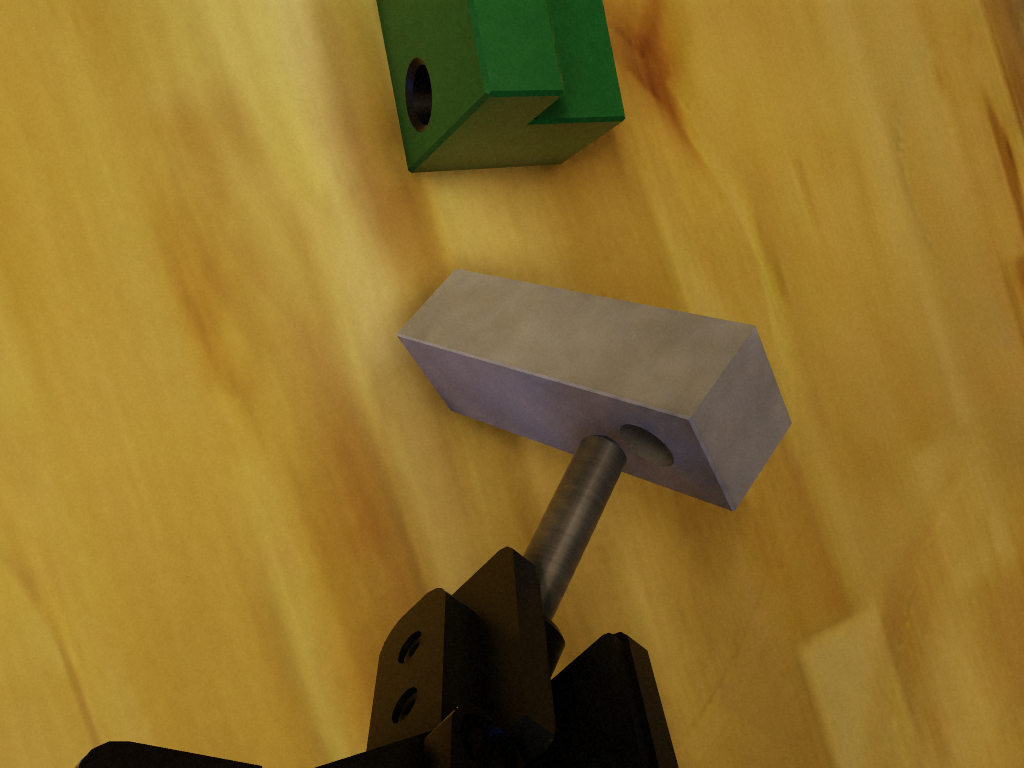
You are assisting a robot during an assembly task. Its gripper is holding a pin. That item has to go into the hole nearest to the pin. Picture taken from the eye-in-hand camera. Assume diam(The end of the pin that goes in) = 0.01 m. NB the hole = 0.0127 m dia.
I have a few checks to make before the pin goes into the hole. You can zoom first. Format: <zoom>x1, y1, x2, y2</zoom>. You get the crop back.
<zoom>460, 310, 720, 570</zoom>
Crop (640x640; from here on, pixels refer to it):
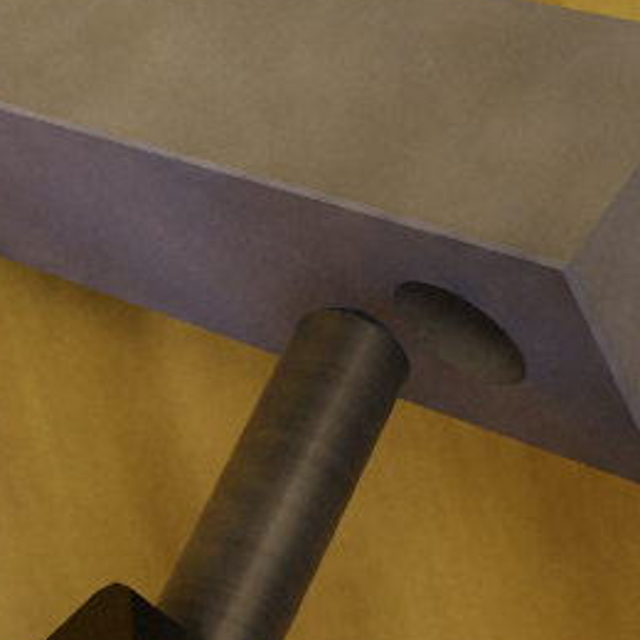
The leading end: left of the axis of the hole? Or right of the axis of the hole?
Left
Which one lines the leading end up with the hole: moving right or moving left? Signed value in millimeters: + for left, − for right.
-6.5
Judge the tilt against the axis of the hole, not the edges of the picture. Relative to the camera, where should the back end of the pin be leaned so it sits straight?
Away from the camera
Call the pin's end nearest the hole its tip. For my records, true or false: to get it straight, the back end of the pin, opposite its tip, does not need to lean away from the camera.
False
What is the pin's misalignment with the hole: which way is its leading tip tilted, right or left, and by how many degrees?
Left, 9 degrees
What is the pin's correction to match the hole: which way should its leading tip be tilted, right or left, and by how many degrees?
Right, 9 degrees
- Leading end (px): (359, 334)
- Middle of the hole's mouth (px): (459, 333)
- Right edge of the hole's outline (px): (523, 380)
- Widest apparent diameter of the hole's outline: 157 px
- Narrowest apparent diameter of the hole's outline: 62 px
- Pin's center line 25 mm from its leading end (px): (235, 589)
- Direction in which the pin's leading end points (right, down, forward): [0.43, -0.74, 0.51]
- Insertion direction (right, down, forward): [0.59, -0.72, 0.37]
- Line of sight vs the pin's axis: 60°
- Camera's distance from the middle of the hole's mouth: 19.0 cm
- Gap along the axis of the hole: 4.9 mm
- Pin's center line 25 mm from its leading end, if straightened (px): (182, 573)
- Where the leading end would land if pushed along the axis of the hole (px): (392, 289)
